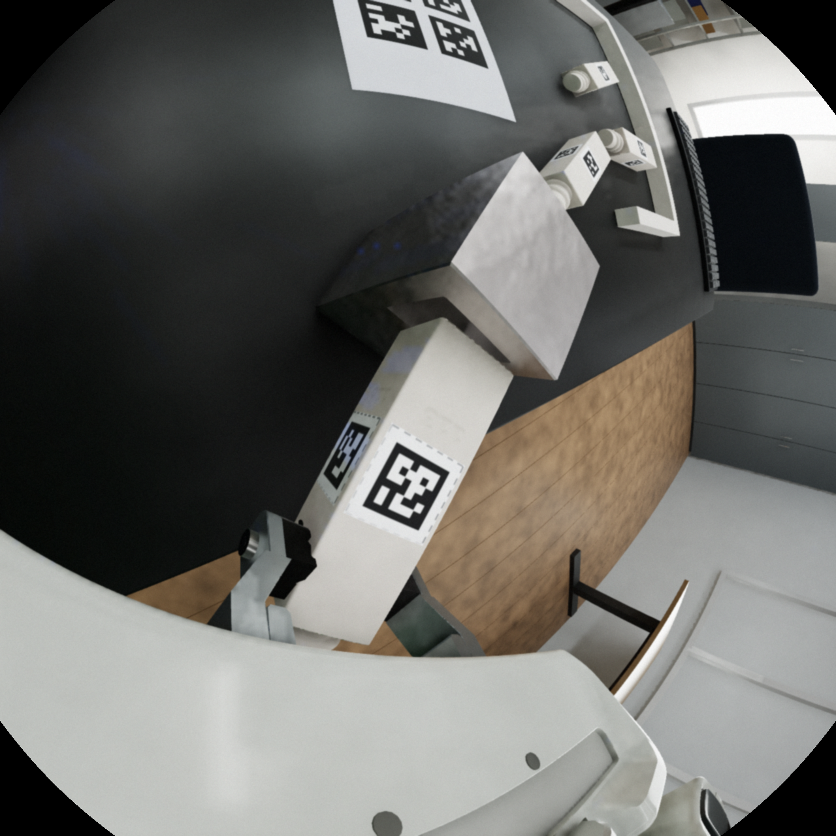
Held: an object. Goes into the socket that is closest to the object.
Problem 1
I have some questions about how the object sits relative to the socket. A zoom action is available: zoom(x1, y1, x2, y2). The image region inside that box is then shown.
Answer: zoom(190, 250, 610, 670)
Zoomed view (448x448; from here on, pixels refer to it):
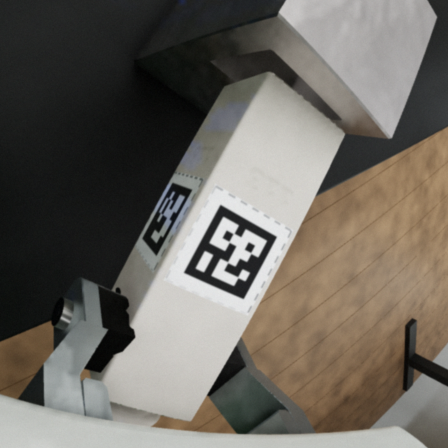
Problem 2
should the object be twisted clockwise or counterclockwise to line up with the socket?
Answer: clockwise
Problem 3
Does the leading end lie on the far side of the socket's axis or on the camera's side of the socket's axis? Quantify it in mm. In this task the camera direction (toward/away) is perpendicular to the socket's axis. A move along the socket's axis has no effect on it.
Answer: 6.2 mm to the far side
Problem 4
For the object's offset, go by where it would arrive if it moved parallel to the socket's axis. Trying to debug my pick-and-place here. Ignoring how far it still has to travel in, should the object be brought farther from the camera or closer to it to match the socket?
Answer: Closer
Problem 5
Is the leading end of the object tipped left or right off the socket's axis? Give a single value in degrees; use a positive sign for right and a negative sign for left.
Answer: 0
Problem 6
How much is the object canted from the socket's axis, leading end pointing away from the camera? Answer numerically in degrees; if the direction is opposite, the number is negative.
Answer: 0
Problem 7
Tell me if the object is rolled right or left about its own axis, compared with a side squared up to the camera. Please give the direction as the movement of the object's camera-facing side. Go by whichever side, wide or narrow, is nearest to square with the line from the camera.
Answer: Right
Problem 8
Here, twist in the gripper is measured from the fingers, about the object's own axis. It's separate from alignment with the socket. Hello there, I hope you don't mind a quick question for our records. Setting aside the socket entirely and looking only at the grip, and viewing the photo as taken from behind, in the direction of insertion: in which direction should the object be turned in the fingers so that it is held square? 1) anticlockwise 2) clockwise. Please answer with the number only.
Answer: 2
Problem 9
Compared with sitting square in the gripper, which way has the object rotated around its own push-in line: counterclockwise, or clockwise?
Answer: It has rotated counterclockwise, by 10 degrees.
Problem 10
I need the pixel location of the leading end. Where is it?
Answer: [282, 106]
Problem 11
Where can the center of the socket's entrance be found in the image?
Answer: [273, 88]
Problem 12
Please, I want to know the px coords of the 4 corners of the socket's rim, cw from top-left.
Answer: [209, 60], [271, 49], [343, 120], [275, 115]
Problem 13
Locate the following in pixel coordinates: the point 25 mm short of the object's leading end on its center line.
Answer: [245, 175]
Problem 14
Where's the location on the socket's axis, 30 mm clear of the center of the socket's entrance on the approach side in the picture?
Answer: [226, 174]
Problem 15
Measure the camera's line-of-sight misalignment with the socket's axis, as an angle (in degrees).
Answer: 68
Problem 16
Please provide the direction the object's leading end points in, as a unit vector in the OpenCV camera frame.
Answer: [0.47, -0.87, 0.14]
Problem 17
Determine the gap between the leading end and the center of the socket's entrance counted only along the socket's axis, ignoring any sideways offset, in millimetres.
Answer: 1.6
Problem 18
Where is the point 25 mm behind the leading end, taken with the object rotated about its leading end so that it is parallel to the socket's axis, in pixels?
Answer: [245, 175]
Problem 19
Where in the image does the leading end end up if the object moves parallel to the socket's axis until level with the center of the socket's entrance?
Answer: [284, 102]
